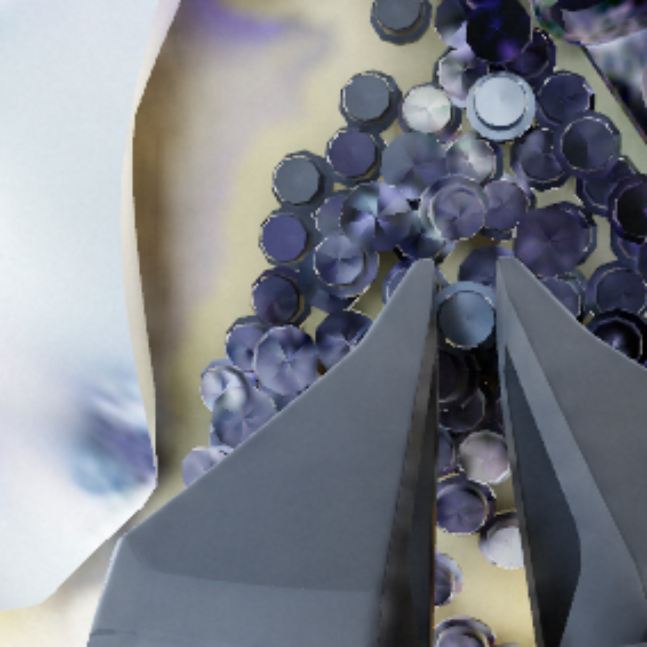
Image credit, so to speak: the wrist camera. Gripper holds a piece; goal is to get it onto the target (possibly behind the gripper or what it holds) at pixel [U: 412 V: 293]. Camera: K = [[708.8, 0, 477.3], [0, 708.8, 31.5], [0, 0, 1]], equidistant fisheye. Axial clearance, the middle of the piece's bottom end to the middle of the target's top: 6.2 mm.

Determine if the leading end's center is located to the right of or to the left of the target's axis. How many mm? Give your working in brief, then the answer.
Leading end at x=465, y=318, target at x=412, y=293
Gap along the axis ≈ 6.2 mm
Pushed straight on, it lands at x=467, y=315
Its miss has a component of 55.7 px to the right
Scale that way ≈ 5.51 px/mm
Offset = 55.7 / 5.51 = 10.1 mm
Answer: Right, 10.1 mm

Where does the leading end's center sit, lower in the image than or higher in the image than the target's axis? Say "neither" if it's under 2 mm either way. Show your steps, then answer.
Leading end at x=465, y=318, target at x=412, y=293
Gap along the axis ≈ 6.2 mm
Pushed straight on, it lands at x=467, y=315
Its miss has a component of 21.4 px toward the bottom of the picture
Scale that way ≈ 5.39 px/mm
Offset = 21.4 / 5.39 = 4.0 mm
Answer: Lower

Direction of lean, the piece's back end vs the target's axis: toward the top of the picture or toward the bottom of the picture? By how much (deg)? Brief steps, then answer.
Leading end at x=465, y=318
10 mm back along its center line: x=467, y=319
If it were straight, that would be at x=461, y=323
The difference has a component of 3.7 px toward the top of the picture
At about 6.15 px/mm, that's 3.7 / 6.15 = 0.6 mm
Its back end leans asin(0.6 / 10) = 3° that way, so its leading end points toward the bottom of the picture
Answer: Up, 3°
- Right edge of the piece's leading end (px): x=503, y=318
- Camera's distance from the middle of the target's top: 13.2 cm
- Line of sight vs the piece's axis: 3°
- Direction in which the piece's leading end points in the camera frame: [-0.05, 0.37, 0.93]
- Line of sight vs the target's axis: 9°
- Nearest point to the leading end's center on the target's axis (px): x=407, y=295
